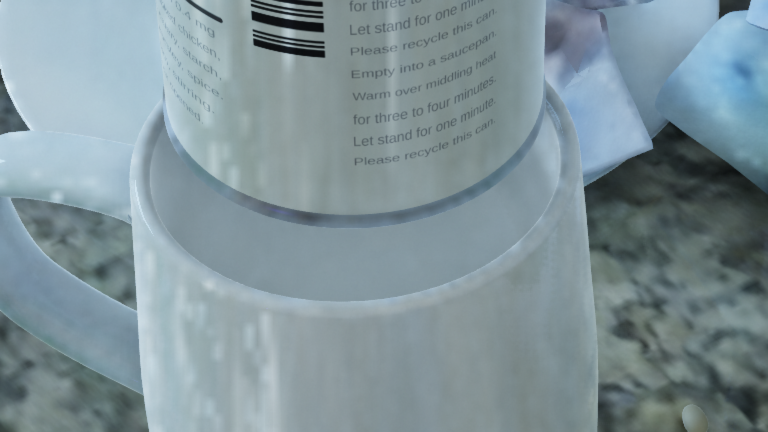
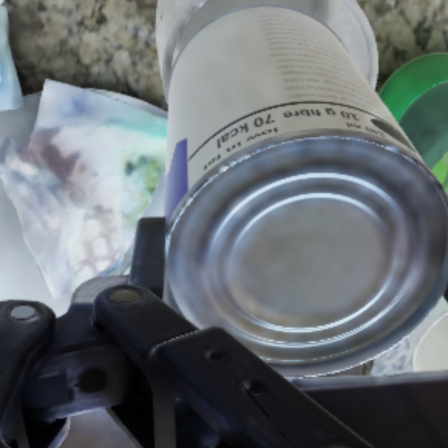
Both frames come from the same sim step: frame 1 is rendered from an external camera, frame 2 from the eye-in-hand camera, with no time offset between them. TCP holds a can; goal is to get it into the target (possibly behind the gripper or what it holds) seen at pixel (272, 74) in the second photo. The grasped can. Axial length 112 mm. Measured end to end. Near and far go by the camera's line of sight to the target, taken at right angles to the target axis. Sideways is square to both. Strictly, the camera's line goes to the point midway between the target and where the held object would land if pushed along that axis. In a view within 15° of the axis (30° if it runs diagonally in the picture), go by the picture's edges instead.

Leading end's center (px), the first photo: (354, 97)
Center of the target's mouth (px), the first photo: (354, 153)
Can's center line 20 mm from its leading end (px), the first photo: (351, 18)
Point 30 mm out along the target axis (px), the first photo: (345, 34)
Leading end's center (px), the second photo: (263, 95)
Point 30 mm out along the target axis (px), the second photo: (284, 106)
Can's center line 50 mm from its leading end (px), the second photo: (280, 154)
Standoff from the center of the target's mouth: 8.3 mm
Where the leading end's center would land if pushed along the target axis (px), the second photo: (260, 87)
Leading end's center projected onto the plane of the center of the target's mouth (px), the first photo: (357, 129)

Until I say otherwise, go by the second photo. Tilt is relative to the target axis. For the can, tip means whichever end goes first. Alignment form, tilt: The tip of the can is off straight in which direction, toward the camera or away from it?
The tip is off straight by 2° away from the camera.

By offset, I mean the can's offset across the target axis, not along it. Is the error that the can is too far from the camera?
Yes

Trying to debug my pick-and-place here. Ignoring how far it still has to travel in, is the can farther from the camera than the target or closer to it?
Farther

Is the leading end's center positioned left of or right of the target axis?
Left

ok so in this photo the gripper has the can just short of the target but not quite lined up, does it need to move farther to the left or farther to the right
farther to the right

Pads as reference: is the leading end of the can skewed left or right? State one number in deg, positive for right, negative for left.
0

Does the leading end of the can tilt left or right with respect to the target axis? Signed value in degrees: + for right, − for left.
0
